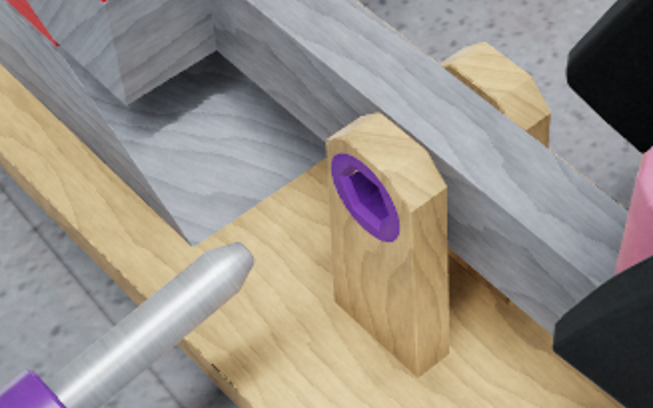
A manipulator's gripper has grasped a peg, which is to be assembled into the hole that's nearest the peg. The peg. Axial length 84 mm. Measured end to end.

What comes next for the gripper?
Tilt the peg's back end 5° up in the image and 9° towards the camera, pivoting on its leading end. Move the peg 3.8 mm down in the image and 5.3 mm away from the camera. Then slide it straight in.
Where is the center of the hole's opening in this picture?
(366, 197)
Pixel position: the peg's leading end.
(247, 251)
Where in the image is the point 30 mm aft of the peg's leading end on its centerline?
(94, 377)
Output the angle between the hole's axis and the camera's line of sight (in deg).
65°
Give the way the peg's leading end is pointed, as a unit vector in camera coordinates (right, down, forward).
[0.74, -0.64, 0.21]
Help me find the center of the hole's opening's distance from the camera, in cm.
23.0 cm
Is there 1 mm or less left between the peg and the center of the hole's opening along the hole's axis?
no
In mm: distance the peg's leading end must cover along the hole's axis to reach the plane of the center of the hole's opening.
24.1 mm
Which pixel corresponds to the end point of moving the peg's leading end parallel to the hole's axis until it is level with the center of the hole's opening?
(364, 170)
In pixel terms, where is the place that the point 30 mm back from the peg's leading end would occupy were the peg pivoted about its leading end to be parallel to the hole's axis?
(87, 361)
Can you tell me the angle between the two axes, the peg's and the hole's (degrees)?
10°
